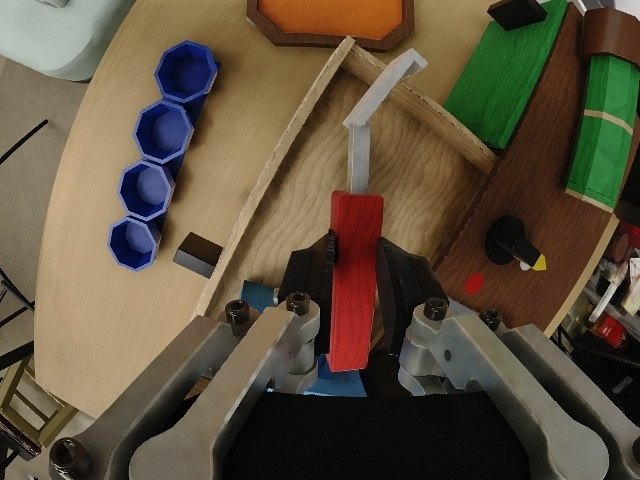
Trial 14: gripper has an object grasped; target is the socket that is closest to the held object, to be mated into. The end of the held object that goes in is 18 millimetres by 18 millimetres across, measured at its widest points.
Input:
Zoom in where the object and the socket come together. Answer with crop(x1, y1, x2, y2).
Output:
crop(290, 220, 500, 430)
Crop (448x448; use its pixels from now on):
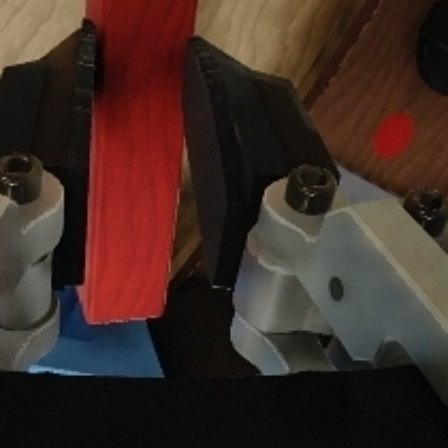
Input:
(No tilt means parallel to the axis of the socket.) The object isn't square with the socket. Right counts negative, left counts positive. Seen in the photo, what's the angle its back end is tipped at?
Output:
19°
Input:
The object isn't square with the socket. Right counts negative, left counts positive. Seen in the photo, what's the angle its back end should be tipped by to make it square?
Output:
-19°
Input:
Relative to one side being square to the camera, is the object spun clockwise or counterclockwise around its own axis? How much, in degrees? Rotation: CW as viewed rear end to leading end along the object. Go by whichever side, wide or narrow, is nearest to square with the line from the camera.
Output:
Counterclockwise, 16°
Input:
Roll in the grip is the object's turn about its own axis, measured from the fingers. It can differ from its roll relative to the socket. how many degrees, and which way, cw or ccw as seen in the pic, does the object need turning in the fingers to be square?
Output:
12° cw
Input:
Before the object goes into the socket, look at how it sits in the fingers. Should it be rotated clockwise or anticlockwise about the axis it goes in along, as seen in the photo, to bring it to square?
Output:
It should be rotated clockwise.
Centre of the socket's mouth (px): (48, 305)
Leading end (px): (117, 300)
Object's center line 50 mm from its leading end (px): (133, 101)
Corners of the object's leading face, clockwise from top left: (72, 281), (144, 275), (165, 320), (86, 328)
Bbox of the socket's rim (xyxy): [4, 269, 96, 343]
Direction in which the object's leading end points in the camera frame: [-0.03, 0.96, 0.27]
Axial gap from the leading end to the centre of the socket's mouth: 9.7 mm
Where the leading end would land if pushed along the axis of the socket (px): (101, 329)
